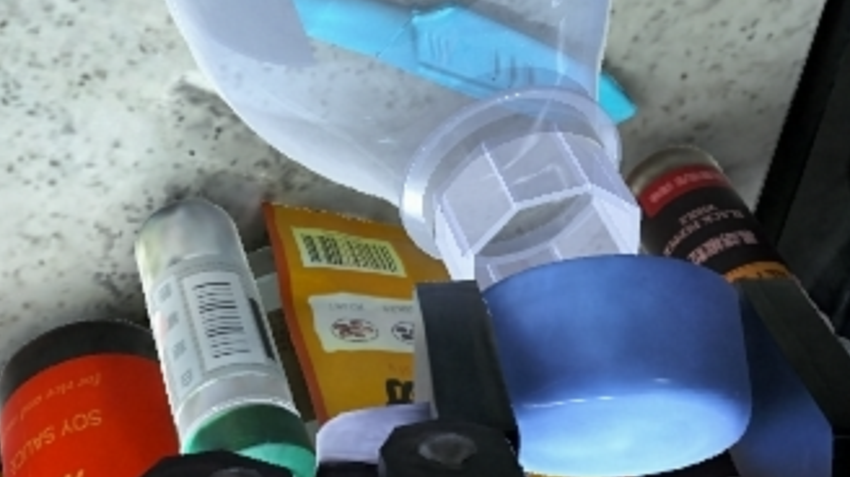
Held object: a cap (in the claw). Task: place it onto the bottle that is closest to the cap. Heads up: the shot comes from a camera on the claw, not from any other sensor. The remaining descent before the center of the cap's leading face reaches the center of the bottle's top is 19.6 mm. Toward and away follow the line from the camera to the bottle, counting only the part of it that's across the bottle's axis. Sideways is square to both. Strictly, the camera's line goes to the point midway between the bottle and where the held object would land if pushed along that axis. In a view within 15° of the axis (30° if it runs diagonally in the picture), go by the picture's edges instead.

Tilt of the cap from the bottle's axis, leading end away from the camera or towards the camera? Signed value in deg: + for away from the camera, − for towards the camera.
-11
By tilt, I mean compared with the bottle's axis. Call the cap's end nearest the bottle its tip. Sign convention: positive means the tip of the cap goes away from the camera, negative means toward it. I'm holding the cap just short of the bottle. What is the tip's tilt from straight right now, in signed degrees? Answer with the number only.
-11
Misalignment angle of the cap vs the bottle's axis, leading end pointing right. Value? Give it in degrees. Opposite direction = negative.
20
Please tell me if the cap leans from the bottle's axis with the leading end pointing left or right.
Right
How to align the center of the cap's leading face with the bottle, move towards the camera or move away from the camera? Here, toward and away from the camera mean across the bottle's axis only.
Away
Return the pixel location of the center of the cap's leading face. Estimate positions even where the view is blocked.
(599, 313)
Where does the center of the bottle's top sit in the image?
(552, 259)
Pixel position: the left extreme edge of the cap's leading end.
(468, 333)
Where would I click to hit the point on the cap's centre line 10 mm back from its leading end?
(609, 394)
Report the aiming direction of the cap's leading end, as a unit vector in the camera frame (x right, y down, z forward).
[-0.01, -0.84, 0.55]
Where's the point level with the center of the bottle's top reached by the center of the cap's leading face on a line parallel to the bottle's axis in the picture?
(538, 202)
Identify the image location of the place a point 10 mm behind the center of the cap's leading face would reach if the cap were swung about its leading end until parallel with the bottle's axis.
(634, 377)
